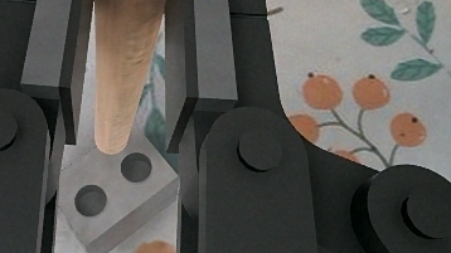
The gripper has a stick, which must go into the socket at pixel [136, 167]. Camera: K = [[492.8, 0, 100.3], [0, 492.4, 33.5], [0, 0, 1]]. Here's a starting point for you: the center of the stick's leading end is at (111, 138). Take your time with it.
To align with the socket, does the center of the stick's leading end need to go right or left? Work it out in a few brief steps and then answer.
Leading end at (111, 138), socket at (136, 167)
Gap along the axis ≈ 31.6 mm
Pushed straight in, it lands at (115, 165)
Its miss has a component of 19.8 px left
Scale that way ≈ 2.0 px/mm
Offset = 19.8 / 2.0 = 9.9 mm
=> Right
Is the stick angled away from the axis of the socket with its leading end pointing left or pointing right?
Left
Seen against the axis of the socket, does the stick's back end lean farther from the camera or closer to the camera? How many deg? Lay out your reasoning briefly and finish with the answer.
If it were straight, the stick would be seen about 25° from end-on
It's seen about 12° from end-on
Its back end leans 25 - 12 = 13° closer to the camera, so its leading end points farther from the camera
=> 13° closer
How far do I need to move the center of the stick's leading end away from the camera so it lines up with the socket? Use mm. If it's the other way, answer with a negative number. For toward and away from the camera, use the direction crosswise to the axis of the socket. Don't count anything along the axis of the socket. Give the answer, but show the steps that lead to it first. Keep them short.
Leading end at (111, 138), socket at (136, 167)
Gap along the axis ≈ 31.6 mm
Pushed straight in, it lands at (115, 165)
Its miss has a component of 4.5 px farther from the camera
Scale that way ≈ 1.92 px/mm
Offset = 4.5 / 1.92 = 2.3 mm
=> -2.3
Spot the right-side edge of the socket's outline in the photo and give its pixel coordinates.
(151, 165)
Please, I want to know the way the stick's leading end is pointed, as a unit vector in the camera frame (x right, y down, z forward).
[0.00, 0.41, 0.91]
